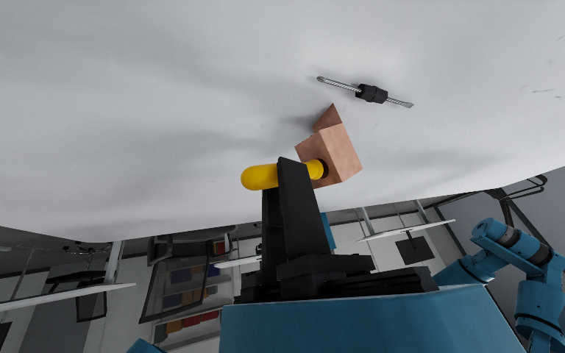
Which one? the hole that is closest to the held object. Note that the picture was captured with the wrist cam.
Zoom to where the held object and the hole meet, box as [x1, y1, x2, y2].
[250, 130, 350, 230]
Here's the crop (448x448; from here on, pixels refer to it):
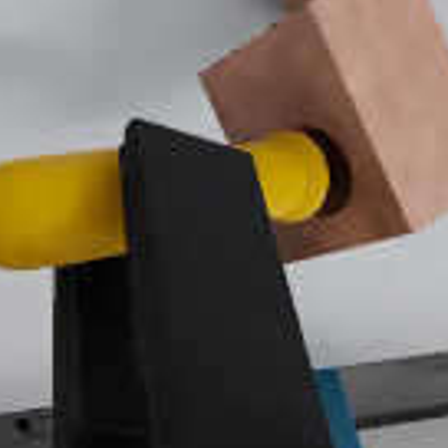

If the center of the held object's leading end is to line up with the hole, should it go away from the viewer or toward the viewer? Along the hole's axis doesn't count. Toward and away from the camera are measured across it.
Toward

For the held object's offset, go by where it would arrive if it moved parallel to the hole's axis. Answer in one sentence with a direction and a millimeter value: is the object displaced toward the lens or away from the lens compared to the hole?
It is displaced 2.1 mm away from the lens.

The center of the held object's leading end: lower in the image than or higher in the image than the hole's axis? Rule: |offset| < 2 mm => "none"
none

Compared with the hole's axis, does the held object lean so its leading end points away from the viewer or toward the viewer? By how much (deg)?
8° away

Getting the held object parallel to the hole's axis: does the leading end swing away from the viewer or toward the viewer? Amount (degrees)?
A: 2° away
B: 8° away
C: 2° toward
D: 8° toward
D

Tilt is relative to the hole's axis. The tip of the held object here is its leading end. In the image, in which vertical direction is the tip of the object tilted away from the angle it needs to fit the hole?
Down

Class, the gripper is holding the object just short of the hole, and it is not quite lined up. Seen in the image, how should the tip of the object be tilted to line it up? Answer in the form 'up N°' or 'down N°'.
up 12°

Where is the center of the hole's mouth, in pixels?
(312, 171)

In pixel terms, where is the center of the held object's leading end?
(293, 175)

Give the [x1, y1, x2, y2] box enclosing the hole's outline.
[275, 125, 352, 216]

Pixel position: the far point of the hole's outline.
(282, 186)

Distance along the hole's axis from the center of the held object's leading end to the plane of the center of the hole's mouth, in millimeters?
3.3 mm

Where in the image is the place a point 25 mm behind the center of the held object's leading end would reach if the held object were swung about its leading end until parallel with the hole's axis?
(209, 217)
